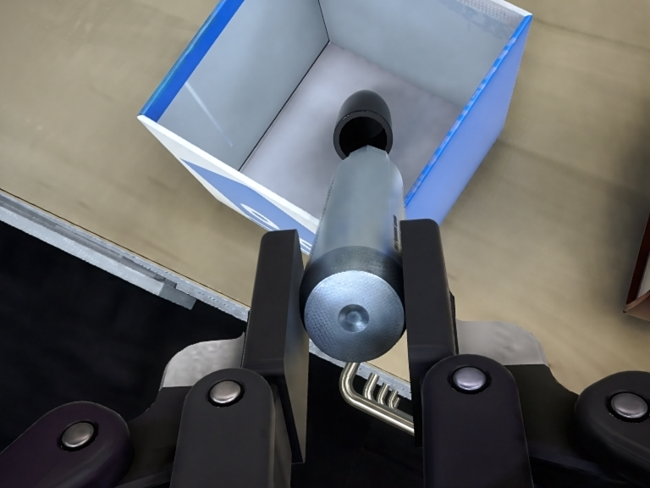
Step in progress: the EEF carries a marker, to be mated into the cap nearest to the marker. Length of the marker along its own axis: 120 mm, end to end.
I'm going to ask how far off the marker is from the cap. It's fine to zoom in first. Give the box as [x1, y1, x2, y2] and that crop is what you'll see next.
[260, 70, 460, 270]
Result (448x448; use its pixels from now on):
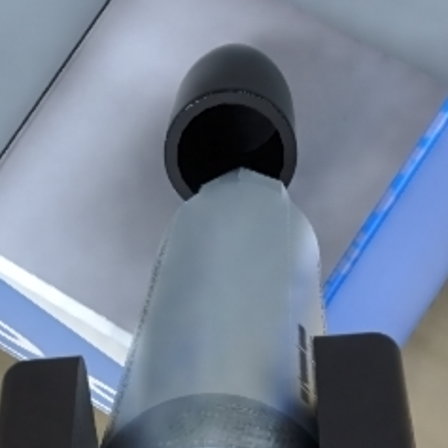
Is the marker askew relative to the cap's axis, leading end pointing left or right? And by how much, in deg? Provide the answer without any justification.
1° right
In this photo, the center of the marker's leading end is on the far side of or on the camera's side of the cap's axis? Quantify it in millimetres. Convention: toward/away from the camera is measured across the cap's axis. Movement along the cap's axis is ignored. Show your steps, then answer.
Leading end at (243, 223), cap at (230, 156)
Gap along the axis ≈ 35.3 mm
Pushed straight in, it lands at (247, 153)
Its miss has a component of 4.0 px towards the camera
Scale that way ≈ 5.9 px/mm
Offset = 4.0 / 5.9 = 0.7 mm
So: 0.7 mm to the camera's side
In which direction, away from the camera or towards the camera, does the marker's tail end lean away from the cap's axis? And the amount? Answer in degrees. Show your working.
If it were straight, the marker would be seen about 19° from end-on
It's seen about 13° from end-on
Its tail end leans 19 - 13 = 6° towards the camera, so its leading end points away from the camera
So: 6° towards
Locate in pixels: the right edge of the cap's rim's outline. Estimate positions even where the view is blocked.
(284, 159)
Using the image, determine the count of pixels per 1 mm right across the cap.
6.1
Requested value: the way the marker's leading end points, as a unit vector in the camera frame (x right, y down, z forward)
[0.08, -0.32, 0.94]
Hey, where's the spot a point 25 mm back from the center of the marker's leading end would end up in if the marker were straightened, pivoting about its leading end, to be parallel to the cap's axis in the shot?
(240, 285)
